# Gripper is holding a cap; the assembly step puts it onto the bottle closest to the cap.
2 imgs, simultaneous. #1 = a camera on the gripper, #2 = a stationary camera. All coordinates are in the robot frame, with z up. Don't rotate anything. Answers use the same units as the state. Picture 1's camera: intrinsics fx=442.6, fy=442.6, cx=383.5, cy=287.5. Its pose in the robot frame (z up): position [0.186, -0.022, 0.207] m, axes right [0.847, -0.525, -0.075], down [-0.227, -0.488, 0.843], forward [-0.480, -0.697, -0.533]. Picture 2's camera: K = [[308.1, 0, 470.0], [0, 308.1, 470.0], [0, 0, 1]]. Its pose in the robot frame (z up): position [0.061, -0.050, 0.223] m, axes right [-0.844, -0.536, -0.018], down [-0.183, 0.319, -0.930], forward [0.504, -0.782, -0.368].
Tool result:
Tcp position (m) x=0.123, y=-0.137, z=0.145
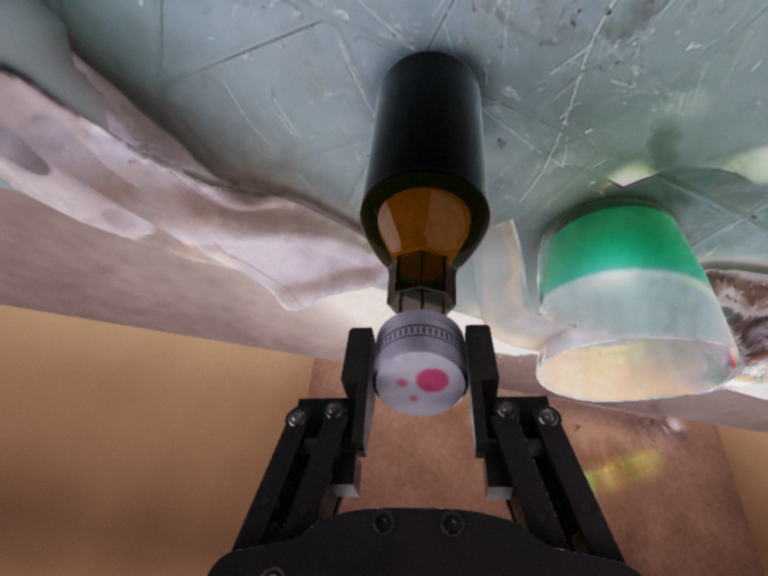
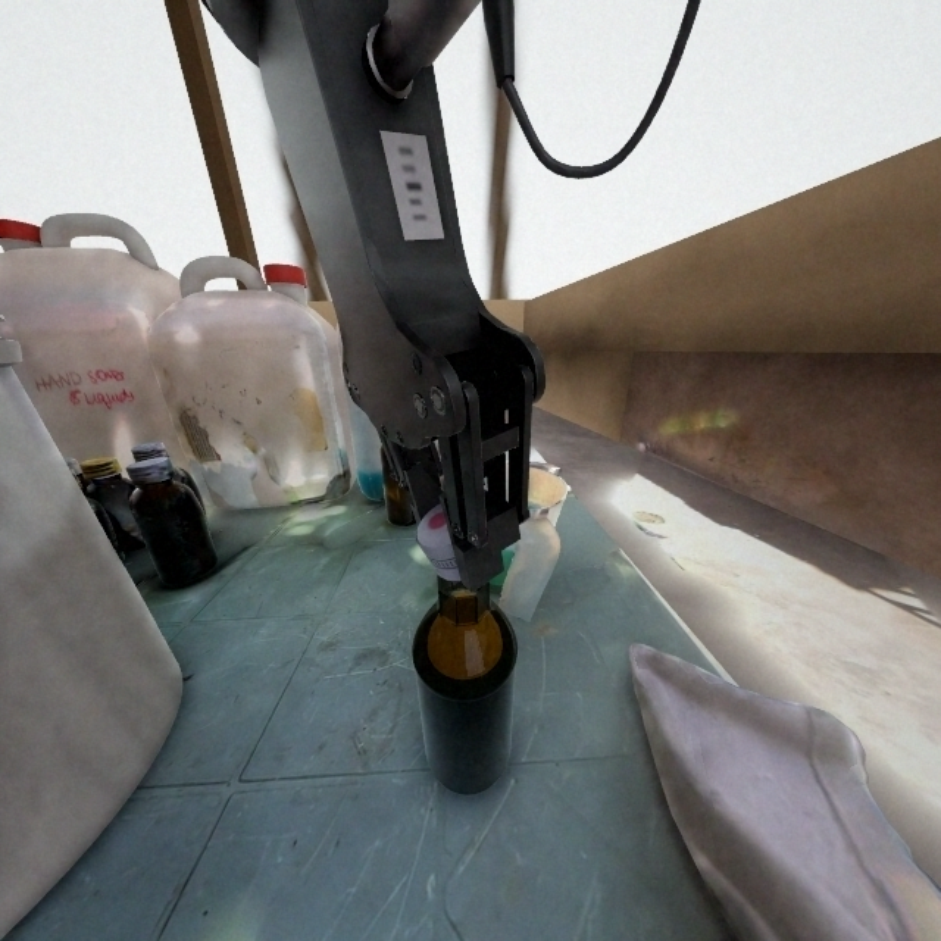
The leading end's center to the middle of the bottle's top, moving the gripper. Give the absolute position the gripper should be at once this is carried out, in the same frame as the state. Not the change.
x=0.124, y=-0.136, z=0.131
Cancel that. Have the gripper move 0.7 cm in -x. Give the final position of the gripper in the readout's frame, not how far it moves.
x=0.116, y=-0.137, z=0.145
